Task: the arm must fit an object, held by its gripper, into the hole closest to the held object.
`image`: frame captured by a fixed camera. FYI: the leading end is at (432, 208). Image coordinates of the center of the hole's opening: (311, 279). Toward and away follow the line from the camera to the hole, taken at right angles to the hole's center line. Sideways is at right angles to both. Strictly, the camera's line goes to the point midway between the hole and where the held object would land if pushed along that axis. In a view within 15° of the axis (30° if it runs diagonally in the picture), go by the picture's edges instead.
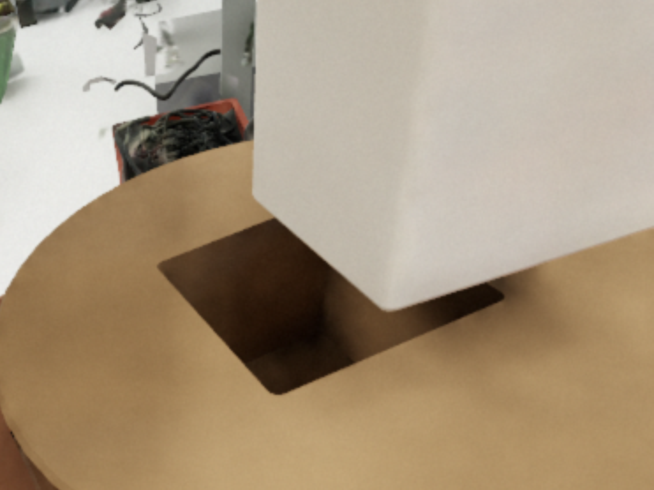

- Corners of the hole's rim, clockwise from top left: (154, 264), (337, 192), (509, 297), (274, 398)
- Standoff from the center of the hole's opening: 12.0 mm
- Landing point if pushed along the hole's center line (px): (412, 286)
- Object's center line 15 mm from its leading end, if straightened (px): (465, 79)

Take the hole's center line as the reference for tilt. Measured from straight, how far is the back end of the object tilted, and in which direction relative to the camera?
3°, away from the camera

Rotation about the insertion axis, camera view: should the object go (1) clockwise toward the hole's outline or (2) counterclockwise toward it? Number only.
2

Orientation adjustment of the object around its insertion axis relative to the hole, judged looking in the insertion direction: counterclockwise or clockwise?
counterclockwise

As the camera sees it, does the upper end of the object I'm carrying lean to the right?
No
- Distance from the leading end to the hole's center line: 13.5 mm
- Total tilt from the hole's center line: 4°
